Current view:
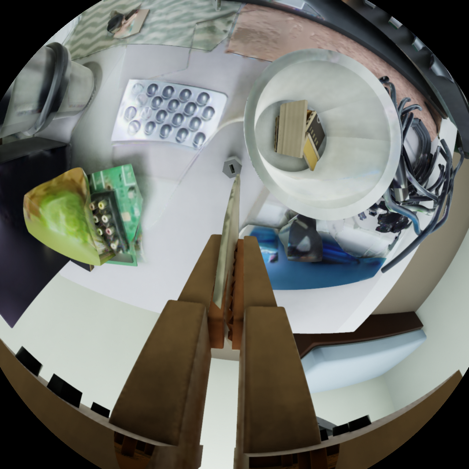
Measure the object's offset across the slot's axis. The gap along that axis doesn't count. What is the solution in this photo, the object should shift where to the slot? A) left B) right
A
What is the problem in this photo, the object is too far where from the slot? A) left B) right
B
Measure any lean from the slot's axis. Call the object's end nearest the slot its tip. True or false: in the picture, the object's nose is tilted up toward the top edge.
True
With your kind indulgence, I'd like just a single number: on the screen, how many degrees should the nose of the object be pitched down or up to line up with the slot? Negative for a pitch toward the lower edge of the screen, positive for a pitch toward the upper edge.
-7°
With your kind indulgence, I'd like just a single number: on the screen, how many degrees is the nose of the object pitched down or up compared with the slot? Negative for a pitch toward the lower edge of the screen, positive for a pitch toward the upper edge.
+7°
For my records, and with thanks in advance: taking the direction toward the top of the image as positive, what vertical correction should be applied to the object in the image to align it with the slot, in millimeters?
+3.0 mm
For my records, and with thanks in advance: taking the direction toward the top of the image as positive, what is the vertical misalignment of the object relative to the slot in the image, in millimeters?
-3.0 mm
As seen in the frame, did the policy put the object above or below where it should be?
Below
